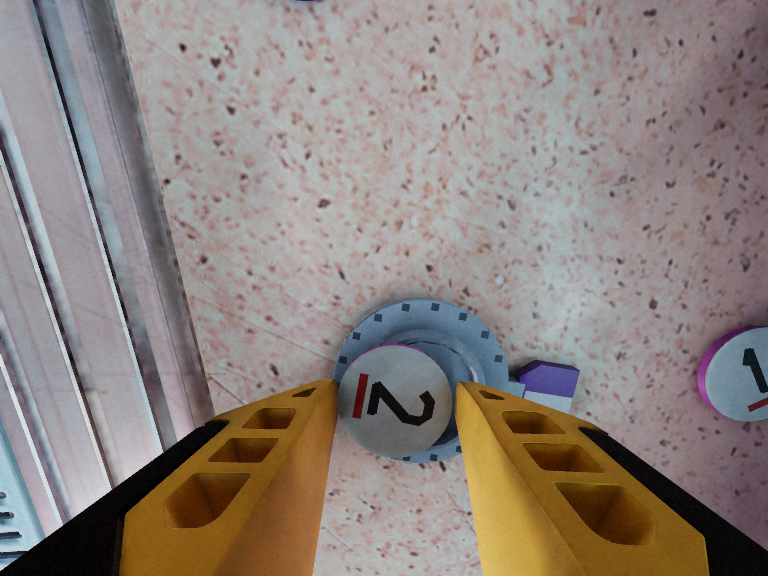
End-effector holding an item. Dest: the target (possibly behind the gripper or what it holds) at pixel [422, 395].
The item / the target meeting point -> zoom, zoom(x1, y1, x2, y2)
zoom(300, 260, 580, 540)
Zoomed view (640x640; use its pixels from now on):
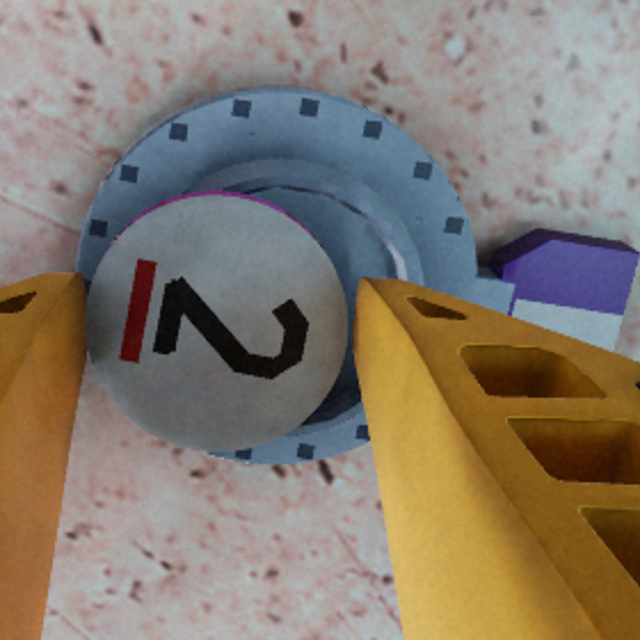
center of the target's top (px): [280, 310]
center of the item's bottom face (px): [215, 315]
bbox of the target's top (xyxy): [137, 173, 422, 437]
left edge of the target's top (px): [138, 327]
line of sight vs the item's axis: 26°
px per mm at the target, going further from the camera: 5.6
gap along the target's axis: 5 mm
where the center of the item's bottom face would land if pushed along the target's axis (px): [215, 297]
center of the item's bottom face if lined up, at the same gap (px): [284, 328]
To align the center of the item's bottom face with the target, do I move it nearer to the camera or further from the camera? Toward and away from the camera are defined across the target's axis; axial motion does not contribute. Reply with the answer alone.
further
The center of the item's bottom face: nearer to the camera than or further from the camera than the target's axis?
nearer
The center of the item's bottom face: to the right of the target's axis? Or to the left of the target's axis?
left
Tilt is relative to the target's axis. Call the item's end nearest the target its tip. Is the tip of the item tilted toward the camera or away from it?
away
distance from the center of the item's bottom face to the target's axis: 11 mm
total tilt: 5°
